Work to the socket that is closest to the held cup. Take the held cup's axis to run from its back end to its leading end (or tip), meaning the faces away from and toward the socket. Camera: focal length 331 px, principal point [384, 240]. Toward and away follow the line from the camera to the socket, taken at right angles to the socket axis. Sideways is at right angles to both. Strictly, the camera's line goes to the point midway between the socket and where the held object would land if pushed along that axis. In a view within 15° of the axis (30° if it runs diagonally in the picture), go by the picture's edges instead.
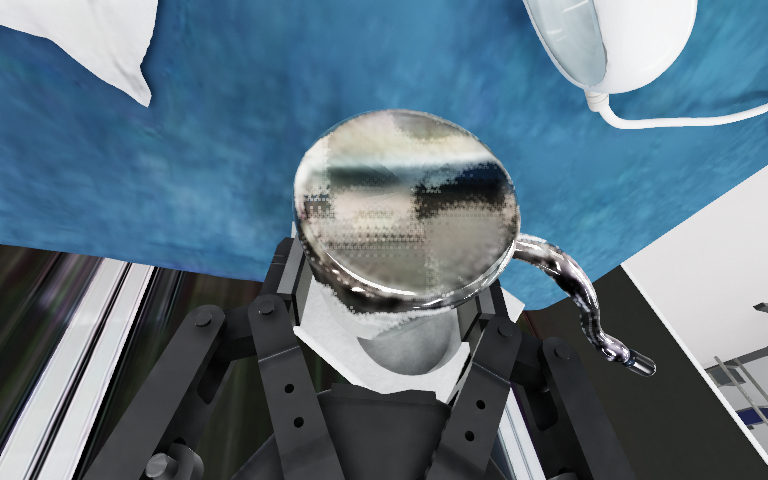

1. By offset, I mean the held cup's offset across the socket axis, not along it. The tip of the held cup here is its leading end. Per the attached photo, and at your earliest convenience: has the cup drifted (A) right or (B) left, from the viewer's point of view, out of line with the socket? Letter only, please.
B
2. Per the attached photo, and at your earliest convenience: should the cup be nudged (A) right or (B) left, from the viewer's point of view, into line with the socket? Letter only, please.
A
